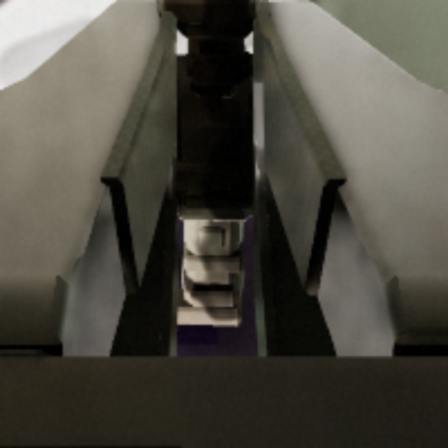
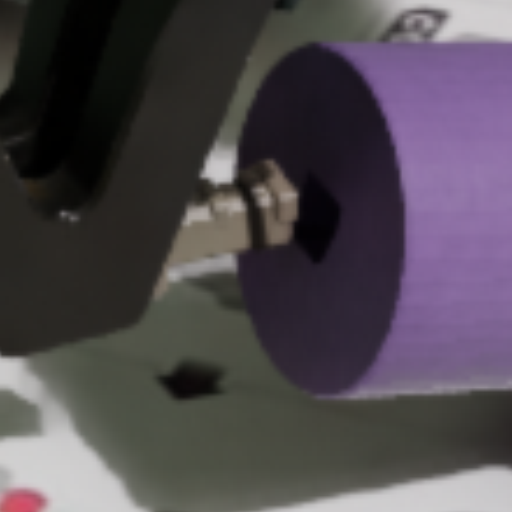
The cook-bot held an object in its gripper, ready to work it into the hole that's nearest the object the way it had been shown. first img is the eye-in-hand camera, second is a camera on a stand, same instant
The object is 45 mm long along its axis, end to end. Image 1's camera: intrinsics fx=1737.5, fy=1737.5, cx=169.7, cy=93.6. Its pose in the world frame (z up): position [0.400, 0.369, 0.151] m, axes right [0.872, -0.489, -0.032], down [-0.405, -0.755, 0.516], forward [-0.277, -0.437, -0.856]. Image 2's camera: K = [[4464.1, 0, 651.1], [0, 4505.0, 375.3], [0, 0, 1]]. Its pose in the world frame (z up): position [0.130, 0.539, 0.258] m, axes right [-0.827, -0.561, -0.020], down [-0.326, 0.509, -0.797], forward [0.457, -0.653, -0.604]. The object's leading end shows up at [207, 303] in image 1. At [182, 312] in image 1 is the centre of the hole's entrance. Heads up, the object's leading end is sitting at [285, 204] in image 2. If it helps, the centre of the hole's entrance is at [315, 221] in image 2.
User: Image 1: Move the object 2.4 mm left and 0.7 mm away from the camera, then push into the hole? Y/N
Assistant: No. Swing the object's back end 5° left and 13° toward the camera, pivoting on its leading end. Then make that move, and push it straight in.
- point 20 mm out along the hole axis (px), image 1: [167, 181]
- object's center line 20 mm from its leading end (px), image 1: [209, 130]
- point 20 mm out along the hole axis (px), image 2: [121, 228]
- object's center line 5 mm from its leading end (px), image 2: [234, 215]
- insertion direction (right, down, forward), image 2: [0.83, -0.05, 0.56]
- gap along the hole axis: 2.1 mm
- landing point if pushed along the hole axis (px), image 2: [304, 203]
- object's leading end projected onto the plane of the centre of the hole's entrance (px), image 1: [209, 315]
